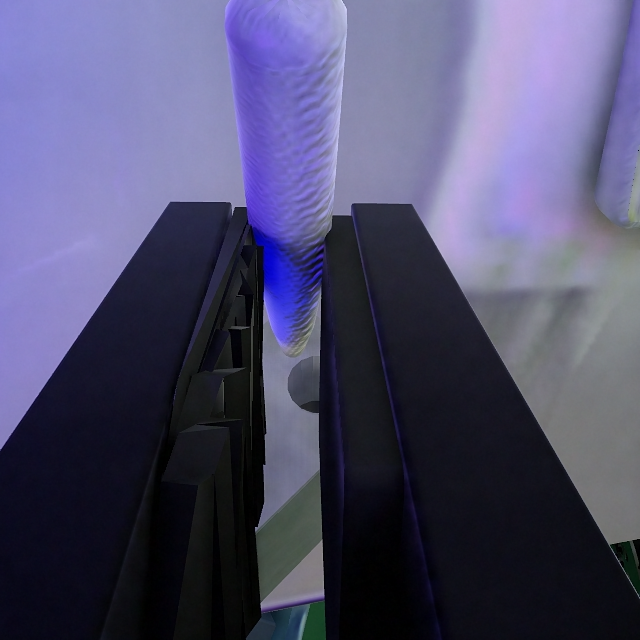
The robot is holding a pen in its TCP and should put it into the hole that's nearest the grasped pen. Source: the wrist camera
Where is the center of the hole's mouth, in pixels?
(319, 383)

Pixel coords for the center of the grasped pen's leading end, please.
(292, 348)

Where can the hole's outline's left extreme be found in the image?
(286, 383)

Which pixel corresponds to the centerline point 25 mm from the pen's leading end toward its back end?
(291, 266)

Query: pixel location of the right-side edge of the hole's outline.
(351, 383)

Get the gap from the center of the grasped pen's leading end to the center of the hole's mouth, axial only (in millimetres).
4

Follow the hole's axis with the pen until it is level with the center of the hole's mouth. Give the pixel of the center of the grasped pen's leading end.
(293, 360)

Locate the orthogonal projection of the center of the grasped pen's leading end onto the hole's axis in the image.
(319, 372)

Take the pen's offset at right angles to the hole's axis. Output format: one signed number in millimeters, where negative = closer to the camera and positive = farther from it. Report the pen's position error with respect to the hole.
4

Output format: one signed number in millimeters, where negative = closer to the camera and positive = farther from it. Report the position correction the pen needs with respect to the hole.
-4

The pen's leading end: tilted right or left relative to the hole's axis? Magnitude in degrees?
1° left

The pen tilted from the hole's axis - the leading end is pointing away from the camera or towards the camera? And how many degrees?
7° away

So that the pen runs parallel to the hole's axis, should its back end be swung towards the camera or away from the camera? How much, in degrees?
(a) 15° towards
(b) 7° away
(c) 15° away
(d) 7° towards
b

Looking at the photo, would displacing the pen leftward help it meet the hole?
No
